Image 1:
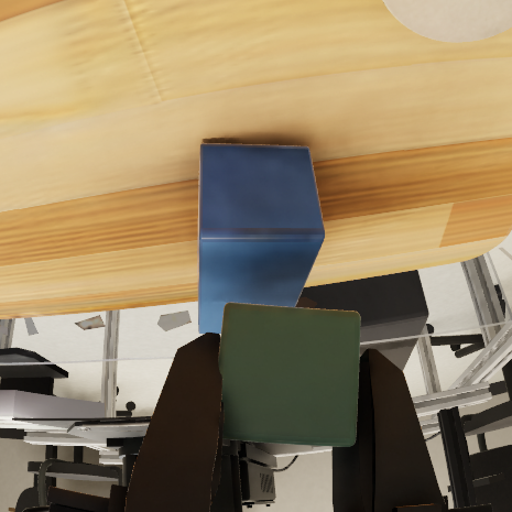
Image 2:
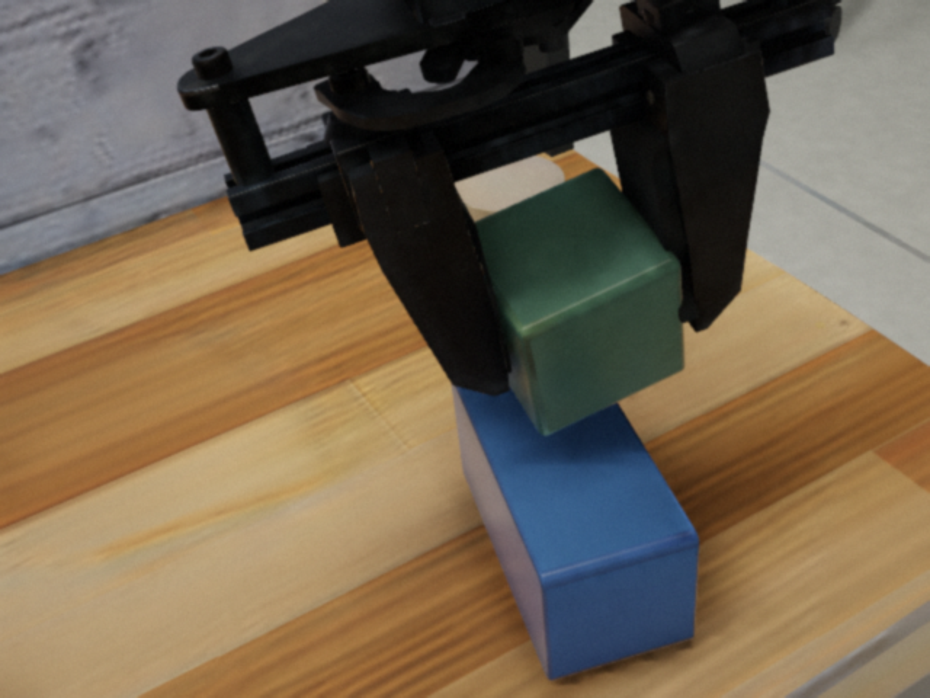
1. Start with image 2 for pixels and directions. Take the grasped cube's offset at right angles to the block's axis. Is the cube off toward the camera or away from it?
away
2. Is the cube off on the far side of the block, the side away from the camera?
Yes
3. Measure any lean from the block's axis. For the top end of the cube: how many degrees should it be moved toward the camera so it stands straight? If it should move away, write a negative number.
-14°
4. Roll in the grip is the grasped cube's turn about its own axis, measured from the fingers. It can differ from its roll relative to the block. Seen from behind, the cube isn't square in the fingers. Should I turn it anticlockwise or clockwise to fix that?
clockwise
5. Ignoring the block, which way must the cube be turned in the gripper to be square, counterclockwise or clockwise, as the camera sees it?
It must be turned clockwise in the gripper.
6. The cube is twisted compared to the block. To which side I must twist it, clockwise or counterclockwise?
Clockwise
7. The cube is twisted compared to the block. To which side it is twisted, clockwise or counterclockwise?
Counterclockwise
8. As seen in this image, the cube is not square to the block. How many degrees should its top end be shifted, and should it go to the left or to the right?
4 degrees, to the right
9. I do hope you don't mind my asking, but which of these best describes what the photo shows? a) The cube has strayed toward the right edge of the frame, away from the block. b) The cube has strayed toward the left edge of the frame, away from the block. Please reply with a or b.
a
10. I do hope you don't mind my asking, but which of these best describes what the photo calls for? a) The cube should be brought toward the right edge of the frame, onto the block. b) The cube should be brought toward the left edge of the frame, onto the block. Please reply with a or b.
b
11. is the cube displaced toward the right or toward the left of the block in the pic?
toward the right
